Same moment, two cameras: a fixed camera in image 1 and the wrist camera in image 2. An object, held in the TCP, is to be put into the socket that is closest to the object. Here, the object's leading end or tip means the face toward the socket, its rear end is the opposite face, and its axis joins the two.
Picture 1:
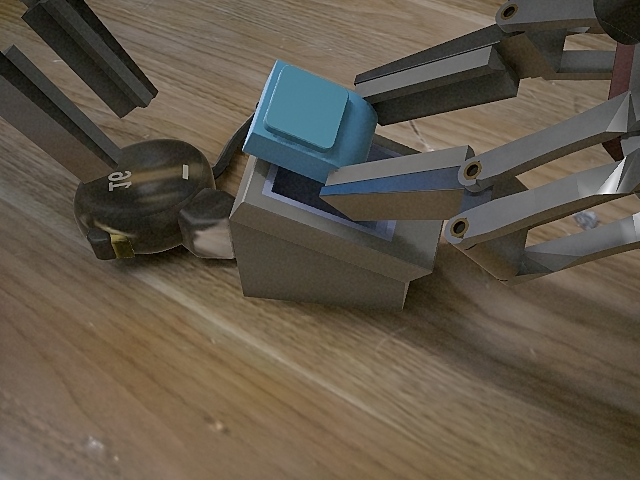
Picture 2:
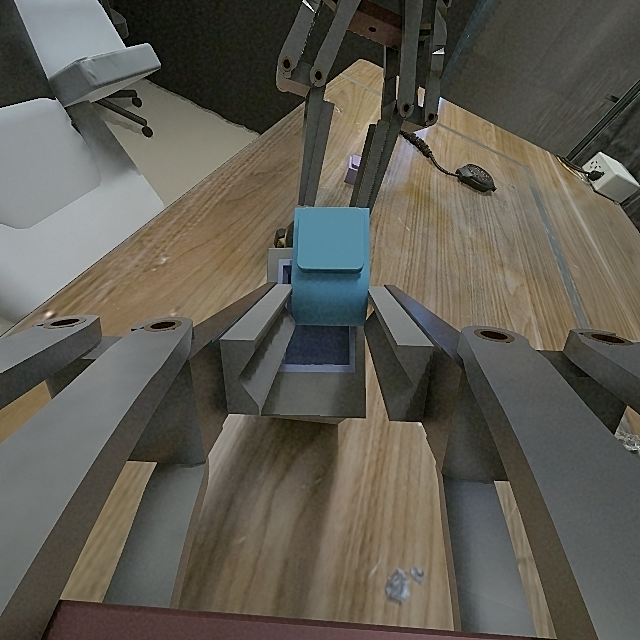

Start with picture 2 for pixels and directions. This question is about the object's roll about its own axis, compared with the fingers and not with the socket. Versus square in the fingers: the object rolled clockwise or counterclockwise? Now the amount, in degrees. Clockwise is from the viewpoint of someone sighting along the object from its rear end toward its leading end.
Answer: 0 deg
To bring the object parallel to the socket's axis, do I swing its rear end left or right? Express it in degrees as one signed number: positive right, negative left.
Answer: -1
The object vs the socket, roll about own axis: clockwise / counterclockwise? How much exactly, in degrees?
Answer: 1 deg clockwise
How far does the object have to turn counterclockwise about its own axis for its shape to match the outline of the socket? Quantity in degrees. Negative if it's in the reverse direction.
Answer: +1
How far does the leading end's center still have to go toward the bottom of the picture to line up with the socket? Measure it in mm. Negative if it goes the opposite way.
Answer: +16.9
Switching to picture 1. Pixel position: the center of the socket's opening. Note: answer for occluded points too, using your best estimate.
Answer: (339, 175)
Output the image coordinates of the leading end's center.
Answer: (310, 139)
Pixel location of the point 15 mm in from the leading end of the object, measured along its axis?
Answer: (321, 124)
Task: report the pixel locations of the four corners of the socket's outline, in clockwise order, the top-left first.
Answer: (294, 116), (403, 160), (385, 234), (270, 191)
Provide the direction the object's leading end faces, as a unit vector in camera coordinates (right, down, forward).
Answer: [-0.29, 0.24, 0.92]
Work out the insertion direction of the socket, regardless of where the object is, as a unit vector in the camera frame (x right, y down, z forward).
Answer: [-0.31, 0.22, 0.93]
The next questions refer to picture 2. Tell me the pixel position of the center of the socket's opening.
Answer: (315, 313)
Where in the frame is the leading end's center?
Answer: (330, 276)
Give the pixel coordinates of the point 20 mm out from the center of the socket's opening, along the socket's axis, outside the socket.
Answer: (311, 305)
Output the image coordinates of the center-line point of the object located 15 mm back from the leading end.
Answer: (330, 264)
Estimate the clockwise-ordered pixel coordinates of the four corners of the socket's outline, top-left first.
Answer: (282, 265), (349, 264), (350, 365), (279, 364)
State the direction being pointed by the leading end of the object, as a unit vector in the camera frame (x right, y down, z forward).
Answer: [0.04, 0.17, 0.98]
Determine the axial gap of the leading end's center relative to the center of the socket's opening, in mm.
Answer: 5.7
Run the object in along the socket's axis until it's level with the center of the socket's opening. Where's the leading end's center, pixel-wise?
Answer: (330, 279)
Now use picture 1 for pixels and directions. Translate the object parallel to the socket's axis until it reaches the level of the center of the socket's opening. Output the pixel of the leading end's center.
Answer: (306, 144)
